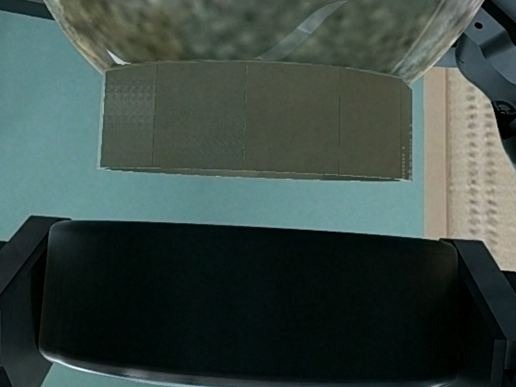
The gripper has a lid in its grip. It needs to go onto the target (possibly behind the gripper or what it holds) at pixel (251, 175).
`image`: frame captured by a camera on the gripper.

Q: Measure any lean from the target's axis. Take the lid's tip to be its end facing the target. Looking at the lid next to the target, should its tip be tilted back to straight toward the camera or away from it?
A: Its tip should be tilted back toward the camera.

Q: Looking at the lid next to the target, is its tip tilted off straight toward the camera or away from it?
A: Its tip is tilted off away from the camera.

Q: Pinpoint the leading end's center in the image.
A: (250, 232)

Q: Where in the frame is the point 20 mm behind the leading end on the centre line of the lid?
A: (245, 360)

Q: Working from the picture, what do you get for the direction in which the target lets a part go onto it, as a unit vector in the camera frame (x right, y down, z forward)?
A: [0.04, -0.98, 0.17]

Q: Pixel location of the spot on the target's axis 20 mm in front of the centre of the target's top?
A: (248, 285)

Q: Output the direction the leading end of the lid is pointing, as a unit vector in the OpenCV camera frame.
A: [0.05, -0.97, 0.24]

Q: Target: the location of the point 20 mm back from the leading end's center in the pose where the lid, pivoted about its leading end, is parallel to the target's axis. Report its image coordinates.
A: (246, 359)

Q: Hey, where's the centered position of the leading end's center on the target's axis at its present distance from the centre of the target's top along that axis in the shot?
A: (250, 228)

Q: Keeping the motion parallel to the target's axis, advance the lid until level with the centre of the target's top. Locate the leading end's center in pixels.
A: (252, 173)

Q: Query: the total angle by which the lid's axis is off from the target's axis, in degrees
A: 3.9°
